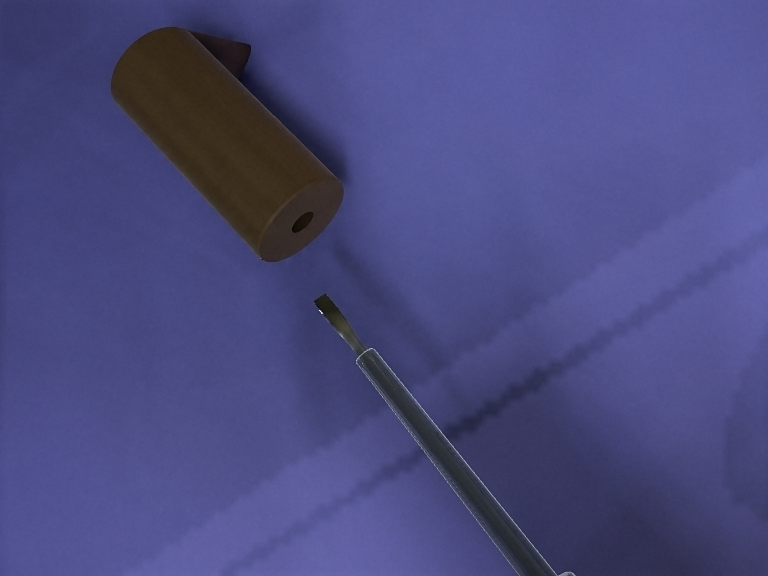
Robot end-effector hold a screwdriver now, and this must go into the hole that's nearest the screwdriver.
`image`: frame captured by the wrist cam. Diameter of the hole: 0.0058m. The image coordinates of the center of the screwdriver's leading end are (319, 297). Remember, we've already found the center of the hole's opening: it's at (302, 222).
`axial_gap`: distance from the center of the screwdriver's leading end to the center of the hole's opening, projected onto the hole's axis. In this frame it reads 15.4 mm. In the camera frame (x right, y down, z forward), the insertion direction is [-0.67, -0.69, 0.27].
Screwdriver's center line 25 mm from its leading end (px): (399, 398)
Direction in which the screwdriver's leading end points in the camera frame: [-0.61, -0.74, 0.27]
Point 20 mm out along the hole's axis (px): (368, 289)
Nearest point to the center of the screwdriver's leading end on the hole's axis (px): (352, 273)
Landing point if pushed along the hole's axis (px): (269, 244)
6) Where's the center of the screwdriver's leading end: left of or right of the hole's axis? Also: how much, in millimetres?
7.9 mm left
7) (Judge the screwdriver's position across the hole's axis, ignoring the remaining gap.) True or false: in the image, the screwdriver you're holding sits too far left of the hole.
True
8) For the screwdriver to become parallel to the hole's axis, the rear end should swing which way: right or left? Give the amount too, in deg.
5° right
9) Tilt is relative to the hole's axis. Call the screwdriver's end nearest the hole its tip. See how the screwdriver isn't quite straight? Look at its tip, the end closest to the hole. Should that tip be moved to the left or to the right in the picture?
Left
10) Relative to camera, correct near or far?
Far
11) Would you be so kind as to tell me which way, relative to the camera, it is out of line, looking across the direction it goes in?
Toward the camera
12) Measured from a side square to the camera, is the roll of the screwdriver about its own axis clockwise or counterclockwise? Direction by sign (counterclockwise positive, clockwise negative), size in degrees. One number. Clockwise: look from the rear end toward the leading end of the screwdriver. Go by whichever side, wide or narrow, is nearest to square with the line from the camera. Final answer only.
-12
